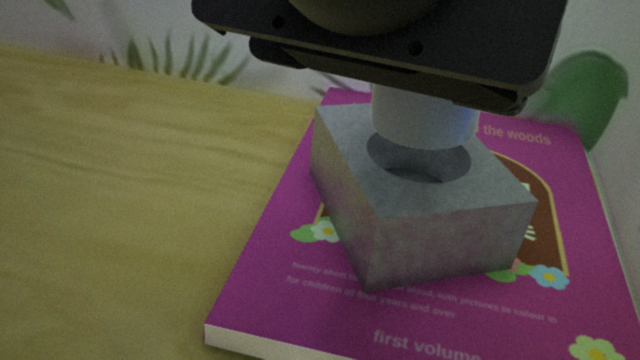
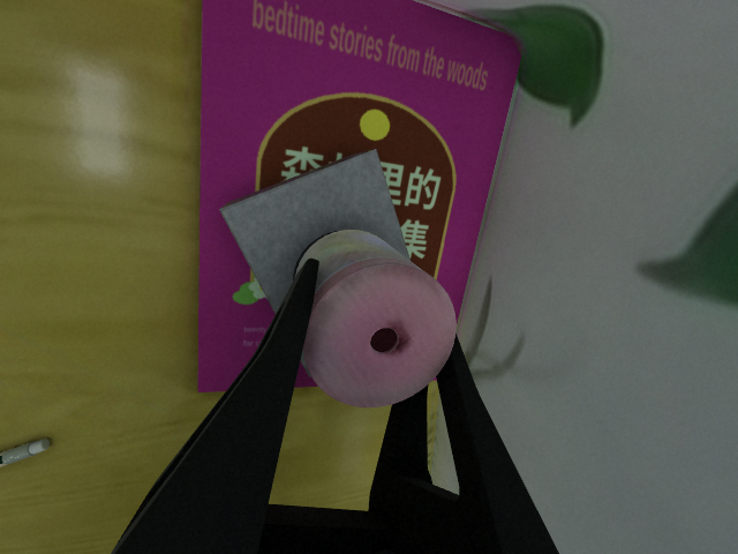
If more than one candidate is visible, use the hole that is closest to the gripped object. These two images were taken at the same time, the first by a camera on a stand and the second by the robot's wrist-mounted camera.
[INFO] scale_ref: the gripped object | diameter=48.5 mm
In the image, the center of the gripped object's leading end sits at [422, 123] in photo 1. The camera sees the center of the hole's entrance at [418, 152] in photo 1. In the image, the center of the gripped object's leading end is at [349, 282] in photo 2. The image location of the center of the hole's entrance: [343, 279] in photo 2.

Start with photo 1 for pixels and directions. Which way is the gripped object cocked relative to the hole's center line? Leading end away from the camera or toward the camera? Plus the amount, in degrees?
away, 1 degree
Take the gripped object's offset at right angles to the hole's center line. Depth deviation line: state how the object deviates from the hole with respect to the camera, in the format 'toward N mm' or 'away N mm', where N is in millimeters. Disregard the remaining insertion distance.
away 3 mm
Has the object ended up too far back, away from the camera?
Yes
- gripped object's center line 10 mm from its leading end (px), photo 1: [425, 103]
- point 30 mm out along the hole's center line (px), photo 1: [431, 94]
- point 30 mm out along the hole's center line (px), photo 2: [361, 300]
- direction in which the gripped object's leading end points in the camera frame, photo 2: [-0.25, -0.30, 0.92]
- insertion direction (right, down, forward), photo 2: [-0.32, -0.29, 0.90]
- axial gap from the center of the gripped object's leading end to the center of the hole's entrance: 14 mm
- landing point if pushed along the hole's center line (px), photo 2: [341, 273]
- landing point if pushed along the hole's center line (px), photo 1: [416, 148]
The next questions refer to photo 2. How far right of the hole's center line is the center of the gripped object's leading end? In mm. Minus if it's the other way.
-1
